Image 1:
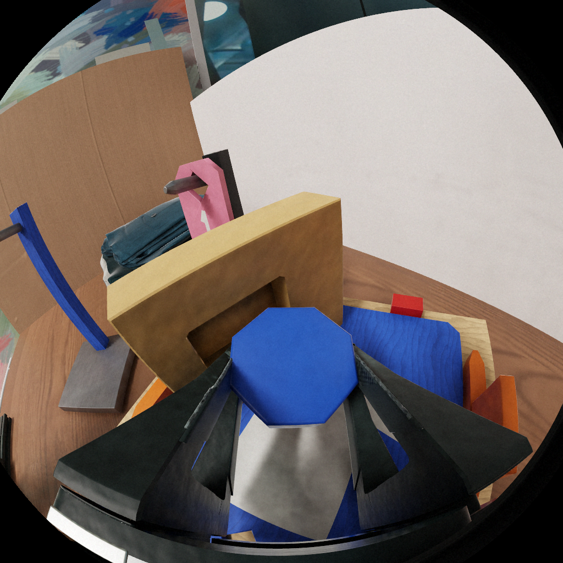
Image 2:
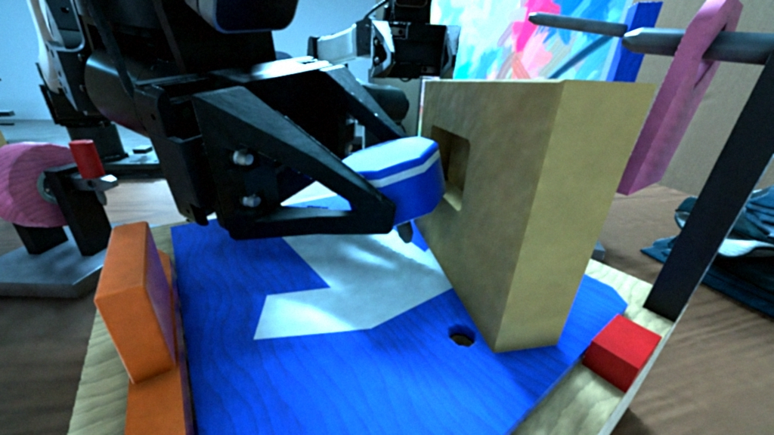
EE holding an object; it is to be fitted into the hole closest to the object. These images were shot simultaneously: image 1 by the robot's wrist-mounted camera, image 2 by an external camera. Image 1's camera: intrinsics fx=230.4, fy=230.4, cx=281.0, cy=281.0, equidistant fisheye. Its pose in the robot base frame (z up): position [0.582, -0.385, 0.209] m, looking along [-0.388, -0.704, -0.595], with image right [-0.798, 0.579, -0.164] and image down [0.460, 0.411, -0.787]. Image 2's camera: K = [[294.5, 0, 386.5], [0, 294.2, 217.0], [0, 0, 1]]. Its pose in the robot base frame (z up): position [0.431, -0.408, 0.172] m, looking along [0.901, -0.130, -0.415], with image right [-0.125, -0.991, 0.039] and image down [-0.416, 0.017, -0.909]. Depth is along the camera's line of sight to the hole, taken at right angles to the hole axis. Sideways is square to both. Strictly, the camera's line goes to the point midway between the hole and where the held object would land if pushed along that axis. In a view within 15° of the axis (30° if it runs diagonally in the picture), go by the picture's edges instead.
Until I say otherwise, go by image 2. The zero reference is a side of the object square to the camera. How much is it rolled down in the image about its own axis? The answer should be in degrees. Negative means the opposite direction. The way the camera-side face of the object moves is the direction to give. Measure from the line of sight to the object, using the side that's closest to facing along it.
19
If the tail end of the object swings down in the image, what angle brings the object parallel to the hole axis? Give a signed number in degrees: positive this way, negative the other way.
-18
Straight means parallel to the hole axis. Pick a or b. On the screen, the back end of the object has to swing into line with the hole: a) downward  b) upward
b
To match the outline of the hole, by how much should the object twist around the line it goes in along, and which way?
Clockwise, 2°.
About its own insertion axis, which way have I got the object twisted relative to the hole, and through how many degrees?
Counterclockwise, through 2 degrees.
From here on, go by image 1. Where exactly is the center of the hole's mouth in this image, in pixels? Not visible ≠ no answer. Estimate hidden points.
x=246, y=328
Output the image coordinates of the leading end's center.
x=253, y=335
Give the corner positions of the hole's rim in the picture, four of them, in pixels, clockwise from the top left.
x=183, y=335, x=283, y=273, x=293, y=321, x=213, y=377
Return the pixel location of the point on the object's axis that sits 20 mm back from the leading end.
x=288, y=367
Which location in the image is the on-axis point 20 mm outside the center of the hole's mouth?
x=274, y=355
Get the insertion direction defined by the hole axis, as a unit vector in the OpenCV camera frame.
[-0.62, -0.38, 0.68]
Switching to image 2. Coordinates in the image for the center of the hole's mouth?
x=444, y=163
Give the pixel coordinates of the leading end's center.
x=434, y=164
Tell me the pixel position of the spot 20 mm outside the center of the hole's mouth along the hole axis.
x=403, y=164
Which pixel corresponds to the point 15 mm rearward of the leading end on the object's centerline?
x=405, y=174
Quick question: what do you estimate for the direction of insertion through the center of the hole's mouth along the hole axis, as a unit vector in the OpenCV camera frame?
[0.98, -0.04, 0.18]
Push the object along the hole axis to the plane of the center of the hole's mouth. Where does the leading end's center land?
x=444, y=164
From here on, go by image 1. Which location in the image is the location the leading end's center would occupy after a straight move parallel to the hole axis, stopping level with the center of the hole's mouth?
x=247, y=328
